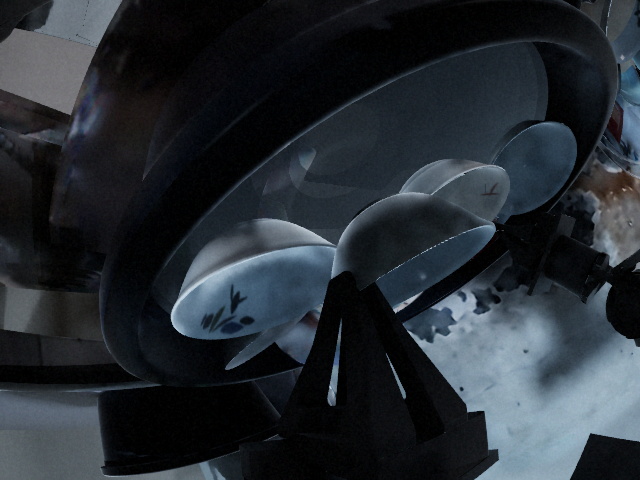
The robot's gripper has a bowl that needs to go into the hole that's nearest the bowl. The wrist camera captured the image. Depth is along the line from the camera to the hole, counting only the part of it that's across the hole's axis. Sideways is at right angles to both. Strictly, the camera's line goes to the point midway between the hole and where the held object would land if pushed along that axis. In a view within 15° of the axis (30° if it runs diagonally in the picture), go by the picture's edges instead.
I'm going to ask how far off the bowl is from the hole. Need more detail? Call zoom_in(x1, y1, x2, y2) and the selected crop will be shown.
zoom_in(240, 10, 560, 330)
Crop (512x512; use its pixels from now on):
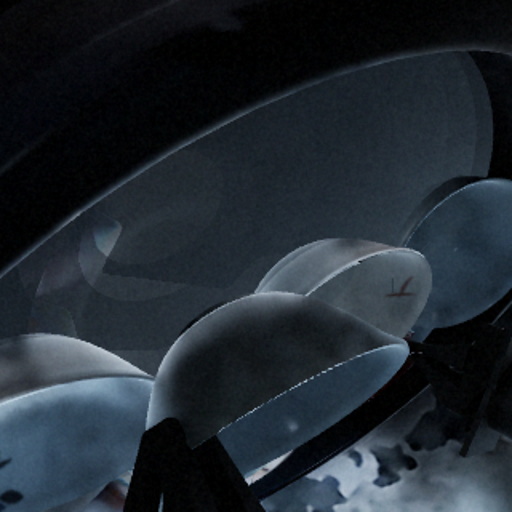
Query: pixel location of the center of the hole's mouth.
(173, 232)
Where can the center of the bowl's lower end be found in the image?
(222, 329)
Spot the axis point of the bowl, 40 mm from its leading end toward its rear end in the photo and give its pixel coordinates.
(272, 416)
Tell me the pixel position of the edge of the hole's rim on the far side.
(203, 276)
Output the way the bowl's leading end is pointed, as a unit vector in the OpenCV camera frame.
[-0.38, -0.82, 0.43]
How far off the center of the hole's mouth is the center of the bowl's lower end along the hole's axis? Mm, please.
47.2 mm
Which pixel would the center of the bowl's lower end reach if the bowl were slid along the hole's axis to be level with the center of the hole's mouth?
(168, 249)
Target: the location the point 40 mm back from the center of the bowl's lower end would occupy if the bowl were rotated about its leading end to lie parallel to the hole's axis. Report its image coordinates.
(275, 413)
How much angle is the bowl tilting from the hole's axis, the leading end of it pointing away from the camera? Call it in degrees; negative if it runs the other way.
-2
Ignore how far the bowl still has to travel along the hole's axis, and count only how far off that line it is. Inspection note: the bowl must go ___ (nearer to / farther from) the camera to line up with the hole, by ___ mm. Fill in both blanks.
Nearer to, 8.2 mm
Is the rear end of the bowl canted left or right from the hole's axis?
left
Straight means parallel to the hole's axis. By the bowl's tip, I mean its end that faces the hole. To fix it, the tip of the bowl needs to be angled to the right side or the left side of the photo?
It needs to be angled to the left side.
